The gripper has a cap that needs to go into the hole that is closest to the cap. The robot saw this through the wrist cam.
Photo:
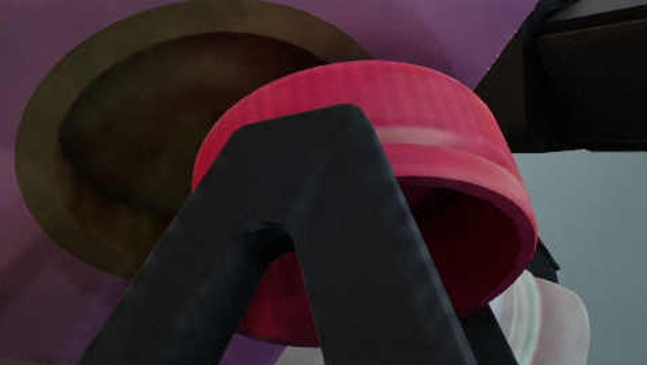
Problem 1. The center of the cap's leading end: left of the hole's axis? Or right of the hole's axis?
right
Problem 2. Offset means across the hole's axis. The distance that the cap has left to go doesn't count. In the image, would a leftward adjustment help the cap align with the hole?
Yes
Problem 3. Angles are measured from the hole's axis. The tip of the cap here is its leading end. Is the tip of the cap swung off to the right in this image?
Yes.
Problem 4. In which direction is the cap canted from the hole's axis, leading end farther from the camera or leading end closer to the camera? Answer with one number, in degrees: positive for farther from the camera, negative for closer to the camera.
-10
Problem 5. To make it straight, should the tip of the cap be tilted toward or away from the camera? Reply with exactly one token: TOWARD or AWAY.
AWAY
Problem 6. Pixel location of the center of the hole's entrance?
x=215, y=163
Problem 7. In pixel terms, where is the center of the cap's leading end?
x=345, y=158
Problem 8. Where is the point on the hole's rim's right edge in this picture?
x=365, y=123
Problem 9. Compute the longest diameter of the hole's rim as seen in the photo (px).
315 px
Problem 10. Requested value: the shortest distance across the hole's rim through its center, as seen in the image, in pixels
231 px
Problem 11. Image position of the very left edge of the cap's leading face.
x=199, y=183
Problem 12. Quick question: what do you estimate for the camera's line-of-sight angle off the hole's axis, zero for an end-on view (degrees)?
43°
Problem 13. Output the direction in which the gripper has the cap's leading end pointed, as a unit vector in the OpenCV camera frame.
[-0.12, -0.82, 0.55]
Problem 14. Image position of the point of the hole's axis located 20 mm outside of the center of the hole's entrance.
x=237, y=274
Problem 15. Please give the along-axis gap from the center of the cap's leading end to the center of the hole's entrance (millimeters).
6.1 mm
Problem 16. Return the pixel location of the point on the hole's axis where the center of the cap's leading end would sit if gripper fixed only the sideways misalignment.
x=221, y=194
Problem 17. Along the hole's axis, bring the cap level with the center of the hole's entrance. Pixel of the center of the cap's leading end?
x=335, y=129
